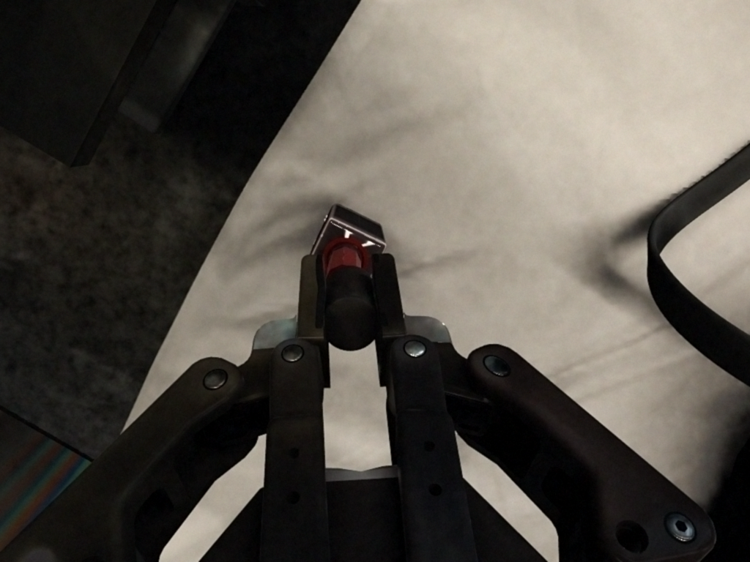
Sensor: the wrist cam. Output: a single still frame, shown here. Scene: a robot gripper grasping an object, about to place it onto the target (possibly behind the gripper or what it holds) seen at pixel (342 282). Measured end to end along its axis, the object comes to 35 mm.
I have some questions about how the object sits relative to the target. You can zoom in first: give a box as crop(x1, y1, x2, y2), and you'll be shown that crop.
crop(290, 220, 410, 340)
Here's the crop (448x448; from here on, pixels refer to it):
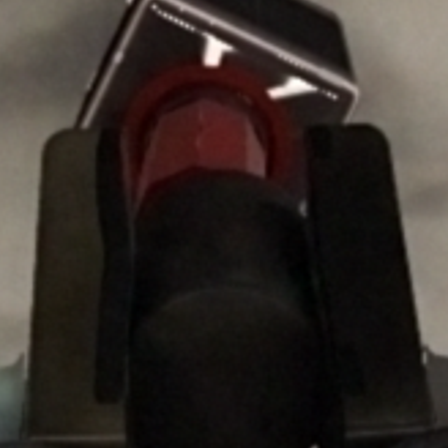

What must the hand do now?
Shift the object 2.4 mm left and 1.8 mm to the near side. Then slide it straight on.
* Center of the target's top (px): (197, 230)
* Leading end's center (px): (223, 255)
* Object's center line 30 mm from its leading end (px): (225, 366)
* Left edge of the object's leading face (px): (131, 253)
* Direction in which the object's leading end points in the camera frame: [-0.05, -0.27, 0.96]
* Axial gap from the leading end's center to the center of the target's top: 1.7 mm
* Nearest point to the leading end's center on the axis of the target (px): (197, 236)
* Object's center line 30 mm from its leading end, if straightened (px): (222, 369)
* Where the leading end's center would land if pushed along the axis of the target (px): (223, 250)
